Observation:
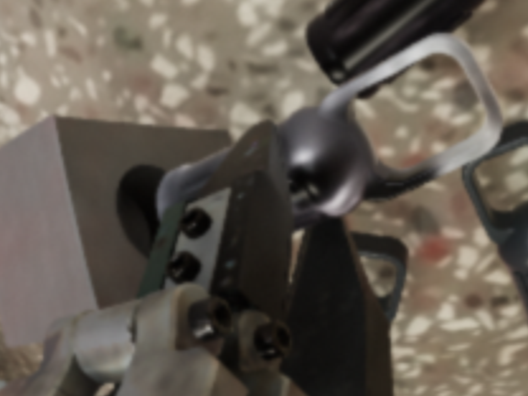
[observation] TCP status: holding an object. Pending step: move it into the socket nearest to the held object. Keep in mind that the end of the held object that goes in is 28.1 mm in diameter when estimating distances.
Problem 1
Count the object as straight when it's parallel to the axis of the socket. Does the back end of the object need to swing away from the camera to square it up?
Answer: No

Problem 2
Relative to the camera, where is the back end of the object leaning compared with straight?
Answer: Away from the camera

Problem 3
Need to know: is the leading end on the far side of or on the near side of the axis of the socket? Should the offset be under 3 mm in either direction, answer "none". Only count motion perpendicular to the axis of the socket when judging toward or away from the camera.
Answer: none

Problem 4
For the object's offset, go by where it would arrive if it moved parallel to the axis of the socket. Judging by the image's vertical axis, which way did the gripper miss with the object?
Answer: Down

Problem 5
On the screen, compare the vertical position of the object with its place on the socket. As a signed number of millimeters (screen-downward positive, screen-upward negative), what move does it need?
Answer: -4.8 mm

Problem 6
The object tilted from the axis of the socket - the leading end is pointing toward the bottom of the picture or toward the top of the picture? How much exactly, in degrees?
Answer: 0°
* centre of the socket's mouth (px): [157, 213]
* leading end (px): [191, 218]
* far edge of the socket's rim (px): [189, 201]
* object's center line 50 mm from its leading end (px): [361, 144]
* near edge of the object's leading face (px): [162, 231]
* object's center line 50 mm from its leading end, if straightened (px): [356, 147]
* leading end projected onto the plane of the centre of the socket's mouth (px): [168, 227]
